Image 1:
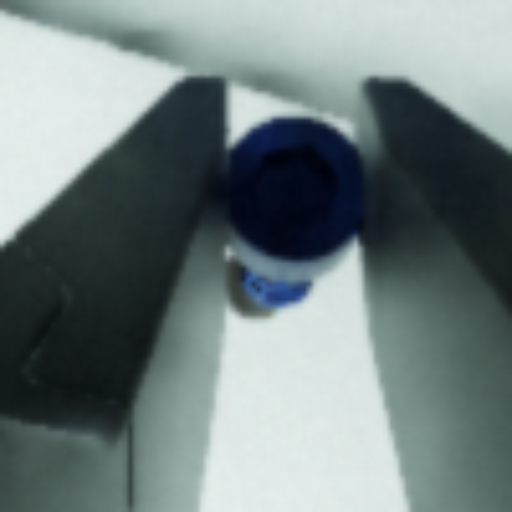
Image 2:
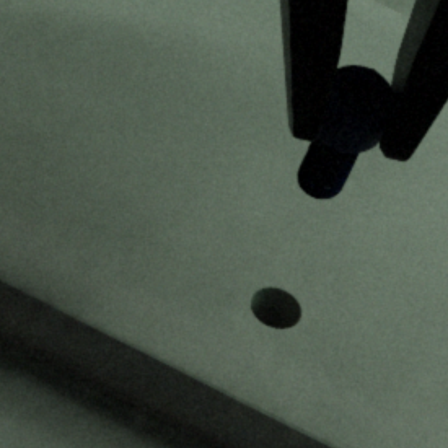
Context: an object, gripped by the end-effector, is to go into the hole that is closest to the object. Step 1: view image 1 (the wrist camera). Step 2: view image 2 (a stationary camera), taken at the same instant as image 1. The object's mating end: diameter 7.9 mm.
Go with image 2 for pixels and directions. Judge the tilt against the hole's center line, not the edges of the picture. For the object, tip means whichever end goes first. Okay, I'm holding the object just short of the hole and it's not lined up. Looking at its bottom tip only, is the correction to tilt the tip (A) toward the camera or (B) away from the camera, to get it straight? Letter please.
A

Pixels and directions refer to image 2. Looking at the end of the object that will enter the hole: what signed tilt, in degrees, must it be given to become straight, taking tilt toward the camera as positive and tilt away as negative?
13°

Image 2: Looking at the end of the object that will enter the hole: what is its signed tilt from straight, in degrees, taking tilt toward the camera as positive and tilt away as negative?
-13°

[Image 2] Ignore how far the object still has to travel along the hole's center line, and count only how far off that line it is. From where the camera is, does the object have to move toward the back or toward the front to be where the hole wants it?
back

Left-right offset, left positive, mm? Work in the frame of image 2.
1.9 mm

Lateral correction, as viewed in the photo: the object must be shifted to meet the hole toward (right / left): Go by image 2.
Right

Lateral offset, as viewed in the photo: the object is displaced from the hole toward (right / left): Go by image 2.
Left
